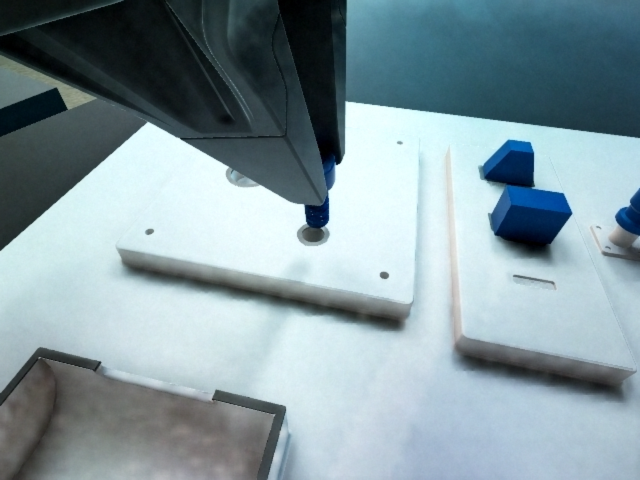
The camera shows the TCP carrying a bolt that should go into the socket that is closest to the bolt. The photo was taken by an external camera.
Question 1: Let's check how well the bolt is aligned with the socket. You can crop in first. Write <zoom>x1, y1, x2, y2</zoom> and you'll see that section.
<zoom>250, 200, 350, 300</zoom>
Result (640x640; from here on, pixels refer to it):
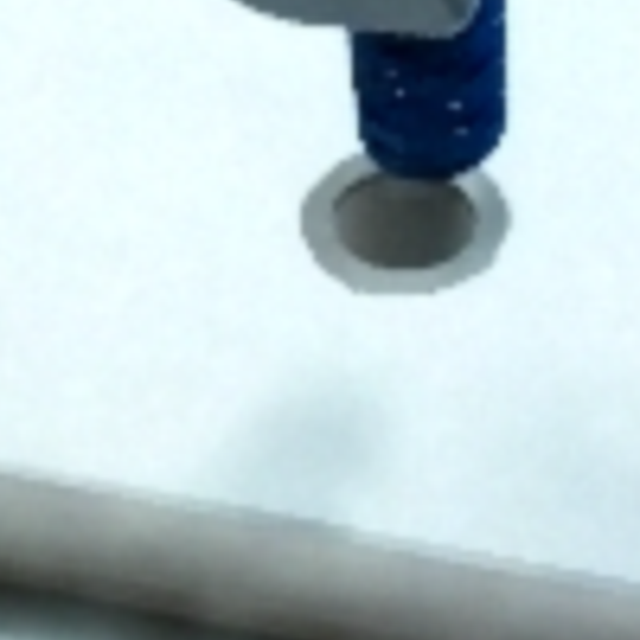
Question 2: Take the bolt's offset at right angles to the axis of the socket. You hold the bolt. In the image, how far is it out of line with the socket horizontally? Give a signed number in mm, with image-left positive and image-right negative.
-1.5 mm
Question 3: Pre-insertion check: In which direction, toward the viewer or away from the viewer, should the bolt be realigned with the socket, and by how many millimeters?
Away from the viewer, 6.2 mm
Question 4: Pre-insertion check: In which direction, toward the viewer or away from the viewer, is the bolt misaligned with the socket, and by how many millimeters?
Toward the viewer, 6.2 mm
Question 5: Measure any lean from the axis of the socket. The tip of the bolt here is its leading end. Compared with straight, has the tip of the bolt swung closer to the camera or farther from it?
farther
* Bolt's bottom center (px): (432, 122)
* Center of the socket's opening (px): (404, 218)
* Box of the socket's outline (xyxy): [331, 168, 476, 270]
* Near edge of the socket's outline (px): (402, 271)
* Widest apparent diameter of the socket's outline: 145 px
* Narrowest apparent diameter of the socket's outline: 102 px
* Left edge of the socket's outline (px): (330, 216)
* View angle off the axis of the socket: 45°
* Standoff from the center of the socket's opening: 13.7 mm
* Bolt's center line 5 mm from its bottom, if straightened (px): (434, 52)
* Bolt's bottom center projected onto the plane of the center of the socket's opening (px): (427, 293)
